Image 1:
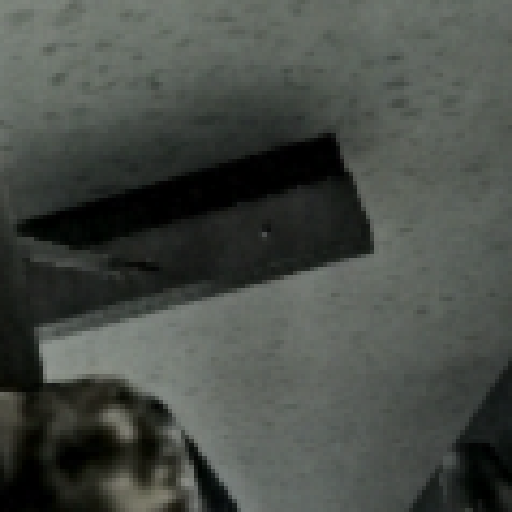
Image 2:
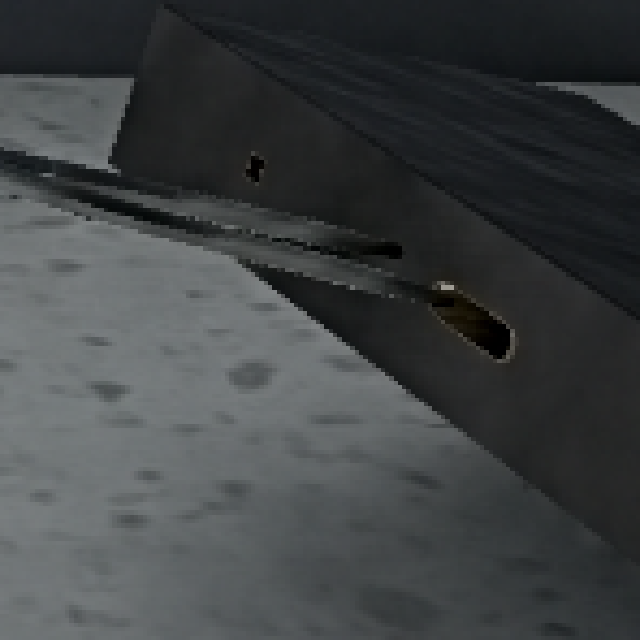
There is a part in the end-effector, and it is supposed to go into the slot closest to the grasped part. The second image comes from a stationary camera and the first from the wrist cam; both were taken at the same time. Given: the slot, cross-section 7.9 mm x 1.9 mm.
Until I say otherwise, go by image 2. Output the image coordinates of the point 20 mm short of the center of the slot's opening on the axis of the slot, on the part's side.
(161, 266)
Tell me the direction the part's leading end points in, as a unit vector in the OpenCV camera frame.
[0.80, 0.27, 0.54]
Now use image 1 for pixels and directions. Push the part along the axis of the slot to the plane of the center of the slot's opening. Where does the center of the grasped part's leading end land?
(142, 272)
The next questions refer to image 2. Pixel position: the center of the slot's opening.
(471, 321)
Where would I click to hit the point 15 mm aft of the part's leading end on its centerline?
(201, 220)
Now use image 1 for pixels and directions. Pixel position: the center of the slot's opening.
(127, 268)
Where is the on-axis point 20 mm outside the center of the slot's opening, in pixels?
(111, 258)
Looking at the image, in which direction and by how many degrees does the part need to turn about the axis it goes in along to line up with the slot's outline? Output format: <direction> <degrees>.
counterclockwise 6.1
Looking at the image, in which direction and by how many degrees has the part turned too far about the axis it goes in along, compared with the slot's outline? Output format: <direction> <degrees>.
clockwise 6.1
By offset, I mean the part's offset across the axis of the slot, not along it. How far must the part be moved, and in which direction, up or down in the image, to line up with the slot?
0.7 mm up
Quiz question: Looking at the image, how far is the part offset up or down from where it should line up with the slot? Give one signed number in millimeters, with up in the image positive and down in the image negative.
-0.7 mm
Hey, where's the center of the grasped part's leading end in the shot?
(141, 271)
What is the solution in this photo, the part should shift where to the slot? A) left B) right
A
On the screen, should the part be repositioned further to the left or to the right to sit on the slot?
It should be repositioned further to the left.
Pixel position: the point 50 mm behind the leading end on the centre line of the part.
(99, 263)
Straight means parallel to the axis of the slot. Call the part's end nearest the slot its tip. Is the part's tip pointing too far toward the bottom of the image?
No
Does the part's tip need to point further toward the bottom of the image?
Yes
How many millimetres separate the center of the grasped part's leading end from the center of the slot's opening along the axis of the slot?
2.2 mm
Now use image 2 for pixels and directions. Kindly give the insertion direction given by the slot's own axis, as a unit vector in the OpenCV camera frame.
[0.82, 0.22, 0.52]
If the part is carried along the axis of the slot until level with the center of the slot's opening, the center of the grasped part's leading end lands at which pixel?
(456, 282)
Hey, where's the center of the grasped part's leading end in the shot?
(424, 276)
